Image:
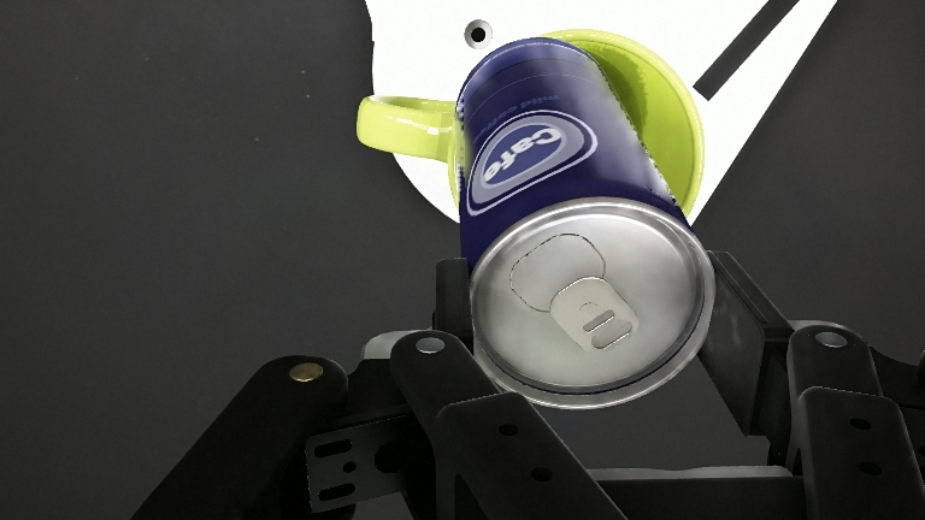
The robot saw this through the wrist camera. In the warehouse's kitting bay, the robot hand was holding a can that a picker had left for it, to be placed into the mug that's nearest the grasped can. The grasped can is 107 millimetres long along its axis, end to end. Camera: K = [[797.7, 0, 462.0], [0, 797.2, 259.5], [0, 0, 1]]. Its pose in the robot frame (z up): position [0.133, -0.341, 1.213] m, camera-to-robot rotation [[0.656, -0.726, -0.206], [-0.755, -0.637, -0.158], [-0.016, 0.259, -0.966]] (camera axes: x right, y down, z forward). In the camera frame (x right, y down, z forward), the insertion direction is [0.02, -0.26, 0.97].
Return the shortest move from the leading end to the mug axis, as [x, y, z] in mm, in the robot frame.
[-2.3, -21.9, 0.0]

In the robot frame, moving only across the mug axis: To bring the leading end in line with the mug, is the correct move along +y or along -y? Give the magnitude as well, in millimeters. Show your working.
Move right ≈ 15.0 mm, along [0.66, -0.75, 0.00]
Move toward the bottom of the picture ≈ 16.1 mm, along [-0.75, -0.66, 0.00]
y: 15.0 × -0.75 + 16.1 × -0.66 = -21.9 mm
So: -y, 21.9 mm

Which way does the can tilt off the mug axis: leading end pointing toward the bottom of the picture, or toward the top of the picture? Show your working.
Leading end at (534, 115)
50 mm back along its center line: (554, 187)
If it were straight, that would be at (548, 132)
The difference has a component of 56.3 px toward the bottom of the picture
At about 3.9 px/mm, that's 56.3 / 3.9 = 14.4 mm
Its back end leans asin(14.4 / 50) = 17° that way, so its leading end points toward the top of the picture
So: Up

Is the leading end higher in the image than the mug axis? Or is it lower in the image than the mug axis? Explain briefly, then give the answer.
Leading end at (534, 115), mug at (576, 162)
Gap along the axis ≈ 10.3 mm
Pushed straight in, it lands at (532, 113)
Its miss has a component of 49.5 px toward the top of the picture
Scale that way ≈ 3.07 px/mm
Offset = 49.5 / 3.07 = 16.1 mm
So: Higher

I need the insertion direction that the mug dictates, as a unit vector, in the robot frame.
[0.00, 0.00, -1.00]

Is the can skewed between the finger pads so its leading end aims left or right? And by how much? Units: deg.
0°

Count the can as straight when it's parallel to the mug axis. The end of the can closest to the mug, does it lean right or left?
It leans left.

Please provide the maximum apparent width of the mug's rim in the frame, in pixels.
243 px

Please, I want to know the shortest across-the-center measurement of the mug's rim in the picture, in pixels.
232 px

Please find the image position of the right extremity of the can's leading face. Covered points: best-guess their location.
(613, 114)

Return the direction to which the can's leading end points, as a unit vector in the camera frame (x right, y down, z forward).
[-0.03, -0.53, 0.85]
